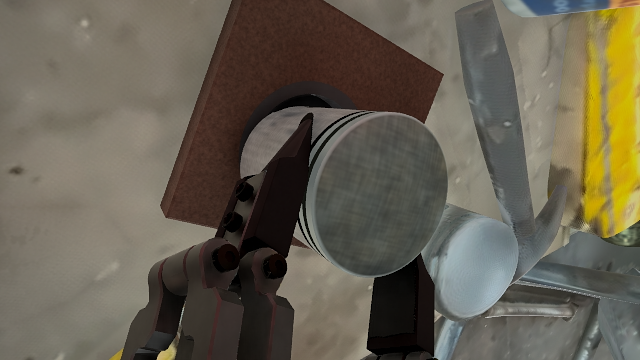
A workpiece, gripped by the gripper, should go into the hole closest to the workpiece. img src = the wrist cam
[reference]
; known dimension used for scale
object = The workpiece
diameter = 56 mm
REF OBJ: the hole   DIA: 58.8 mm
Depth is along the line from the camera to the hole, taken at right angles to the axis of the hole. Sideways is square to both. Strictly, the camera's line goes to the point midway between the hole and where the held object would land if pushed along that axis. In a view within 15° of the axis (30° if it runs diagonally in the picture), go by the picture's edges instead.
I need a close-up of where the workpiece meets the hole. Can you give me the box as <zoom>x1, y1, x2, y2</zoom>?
<zoom>170, 0, 450, 280</zoom>
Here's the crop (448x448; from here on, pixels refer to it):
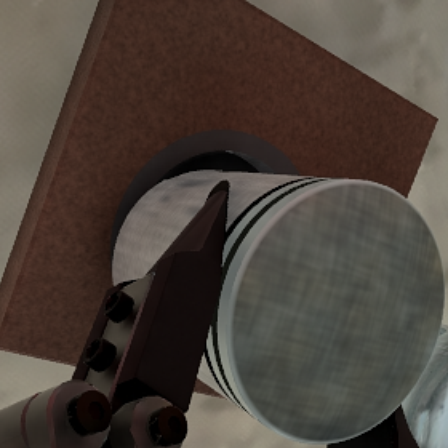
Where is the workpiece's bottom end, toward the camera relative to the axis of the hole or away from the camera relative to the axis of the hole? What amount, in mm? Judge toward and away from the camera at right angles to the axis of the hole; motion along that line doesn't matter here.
Toward, 6.7 mm
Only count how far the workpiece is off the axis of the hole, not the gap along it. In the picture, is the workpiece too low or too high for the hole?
It's too low in the picture.
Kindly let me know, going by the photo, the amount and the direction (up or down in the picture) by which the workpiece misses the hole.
Down, 7.4 mm
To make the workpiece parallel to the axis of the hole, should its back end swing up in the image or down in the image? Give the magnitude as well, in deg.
Down, 3.3°
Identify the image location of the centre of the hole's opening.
(221, 246)
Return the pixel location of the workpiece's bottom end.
(203, 265)
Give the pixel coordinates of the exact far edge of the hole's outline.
(290, 279)
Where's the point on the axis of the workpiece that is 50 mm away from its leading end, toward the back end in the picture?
(296, 298)
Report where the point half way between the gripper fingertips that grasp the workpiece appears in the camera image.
(300, 261)
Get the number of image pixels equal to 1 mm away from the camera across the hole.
2.8
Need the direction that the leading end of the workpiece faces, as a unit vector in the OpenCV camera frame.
[-0.48, -0.18, 0.86]
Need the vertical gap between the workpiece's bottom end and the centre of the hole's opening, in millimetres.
7.3 mm
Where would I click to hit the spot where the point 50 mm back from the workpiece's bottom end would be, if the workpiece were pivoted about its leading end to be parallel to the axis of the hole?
(294, 311)
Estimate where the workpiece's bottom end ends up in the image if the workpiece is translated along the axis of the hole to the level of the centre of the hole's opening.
(193, 260)
